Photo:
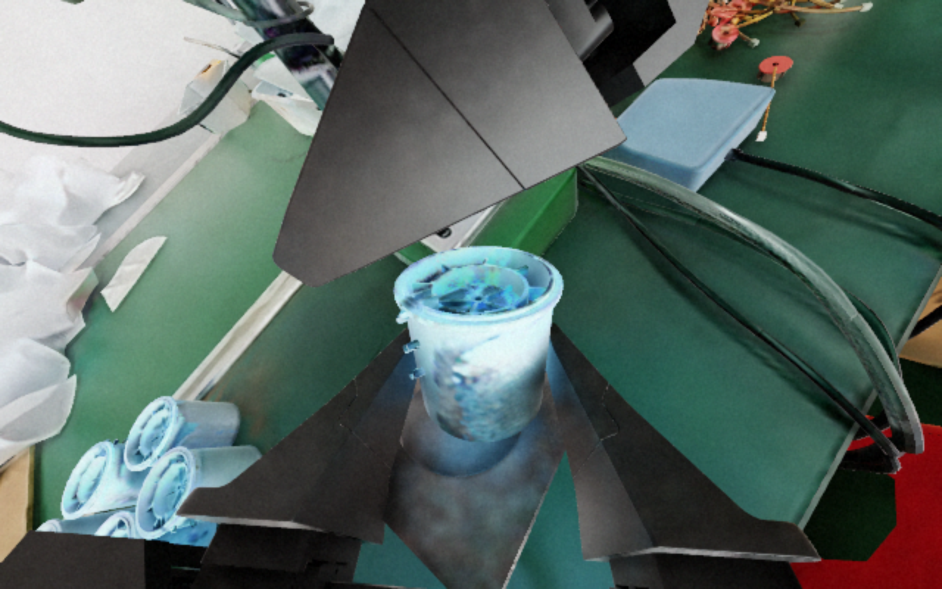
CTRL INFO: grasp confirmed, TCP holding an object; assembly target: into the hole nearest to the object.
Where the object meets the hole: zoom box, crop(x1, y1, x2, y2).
crop(320, 240, 640, 560)
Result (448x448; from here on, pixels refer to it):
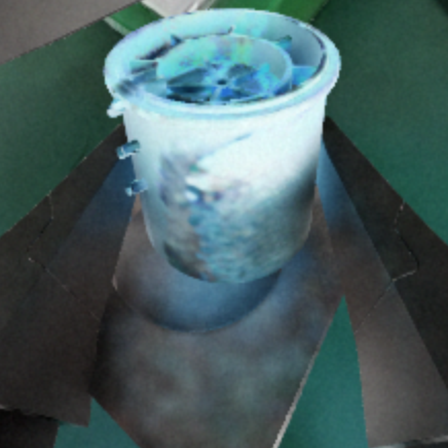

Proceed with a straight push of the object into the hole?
Not yet. Swing the object's back end 11 deg nearer to the camera, pivoting on its leading end. Move the object 10 mm to the left and 4 mm nearer to the camera. Then push it straight in.

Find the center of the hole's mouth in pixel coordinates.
(195, 229)

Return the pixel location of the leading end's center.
(227, 205)

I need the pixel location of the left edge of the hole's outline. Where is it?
(105, 232)

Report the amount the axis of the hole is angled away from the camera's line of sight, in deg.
27

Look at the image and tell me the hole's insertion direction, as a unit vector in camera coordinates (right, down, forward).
[0.02, 0.74, 0.67]

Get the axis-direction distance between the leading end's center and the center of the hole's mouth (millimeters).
5

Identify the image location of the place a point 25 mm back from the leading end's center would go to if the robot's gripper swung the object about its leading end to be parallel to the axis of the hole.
(228, 156)
